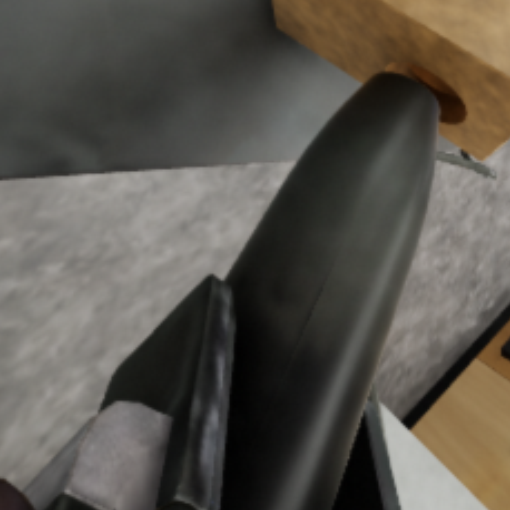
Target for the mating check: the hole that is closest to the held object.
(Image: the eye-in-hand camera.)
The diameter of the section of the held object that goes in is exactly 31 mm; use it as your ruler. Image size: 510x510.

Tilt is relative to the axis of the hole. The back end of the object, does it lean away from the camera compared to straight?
No
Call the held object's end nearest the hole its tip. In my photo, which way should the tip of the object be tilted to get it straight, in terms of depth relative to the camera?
Toward the camera
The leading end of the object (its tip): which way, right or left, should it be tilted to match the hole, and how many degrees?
Right, 6.6°
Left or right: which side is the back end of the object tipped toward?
Right
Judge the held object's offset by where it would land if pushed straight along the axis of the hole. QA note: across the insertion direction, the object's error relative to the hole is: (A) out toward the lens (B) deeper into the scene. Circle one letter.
A
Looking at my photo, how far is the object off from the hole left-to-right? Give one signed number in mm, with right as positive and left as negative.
-5.6 mm
